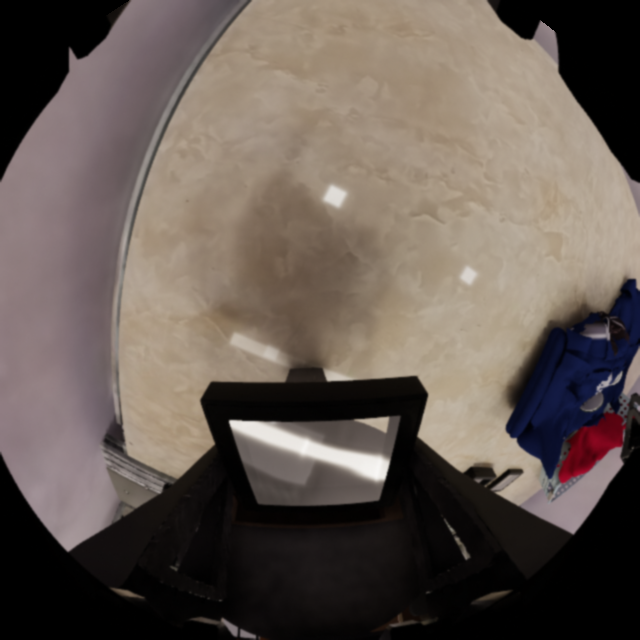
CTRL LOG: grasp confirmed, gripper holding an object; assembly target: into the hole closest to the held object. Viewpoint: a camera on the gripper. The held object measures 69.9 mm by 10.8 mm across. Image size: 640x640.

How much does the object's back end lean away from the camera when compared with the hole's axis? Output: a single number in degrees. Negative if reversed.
5

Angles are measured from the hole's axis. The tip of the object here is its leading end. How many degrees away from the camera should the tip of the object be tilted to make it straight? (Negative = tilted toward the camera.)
5°
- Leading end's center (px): (318, 504)
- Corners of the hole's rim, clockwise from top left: (232, 492), (380, 490), (385, 518), (227, 519)
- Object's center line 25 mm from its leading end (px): (317, 476)
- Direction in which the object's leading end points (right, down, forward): [0.02, 0.94, 0.35]
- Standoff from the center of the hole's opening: 0.0031 m
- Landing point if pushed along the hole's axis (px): (318, 506)
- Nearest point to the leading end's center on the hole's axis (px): (304, 507)
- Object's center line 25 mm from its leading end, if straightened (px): (317, 481)
